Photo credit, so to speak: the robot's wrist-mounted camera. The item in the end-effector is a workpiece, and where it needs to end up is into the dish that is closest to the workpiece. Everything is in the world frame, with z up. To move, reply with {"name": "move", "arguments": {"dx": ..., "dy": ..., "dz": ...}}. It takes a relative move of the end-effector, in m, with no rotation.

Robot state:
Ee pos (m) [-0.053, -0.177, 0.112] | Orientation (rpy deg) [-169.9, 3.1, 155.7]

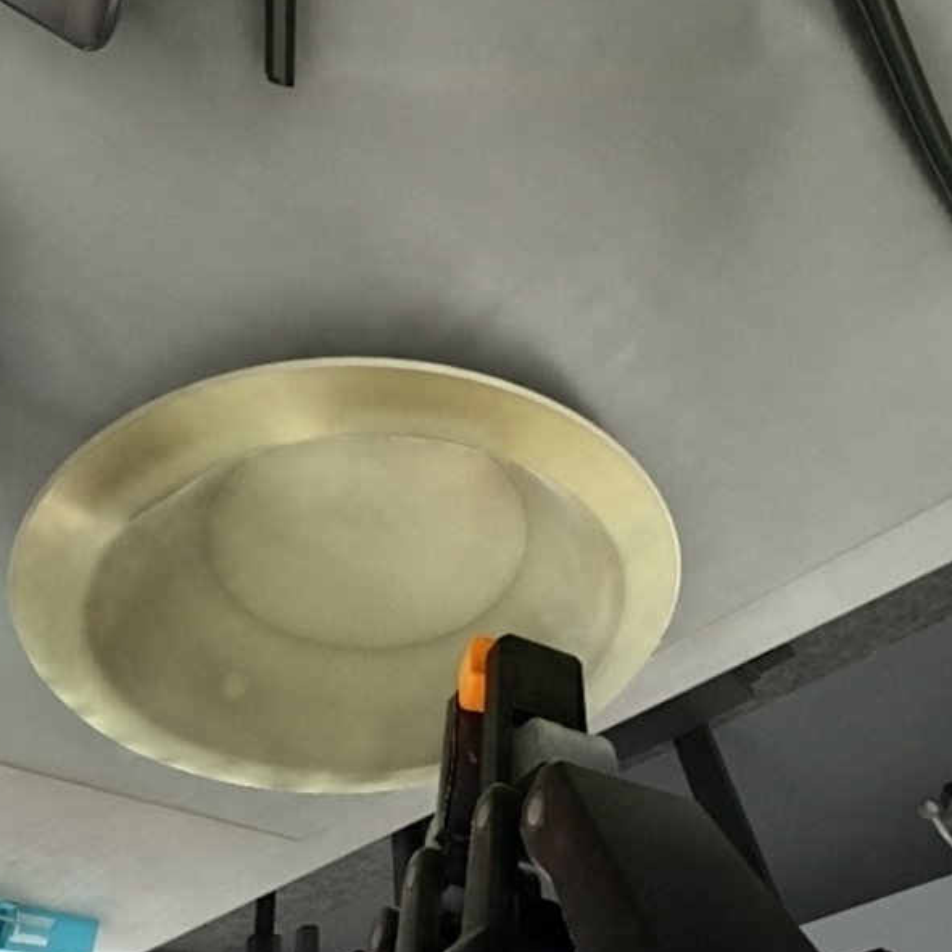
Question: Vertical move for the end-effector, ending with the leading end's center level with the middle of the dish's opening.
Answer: {"name": "move", "arguments": {"dx": 0.000, "dy": 0.000, "dz": -0.013}}
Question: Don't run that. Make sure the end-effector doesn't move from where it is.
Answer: {"name": "move", "arguments": {"dx": 0.000, "dy": 0.000, "dz": 0.000}}
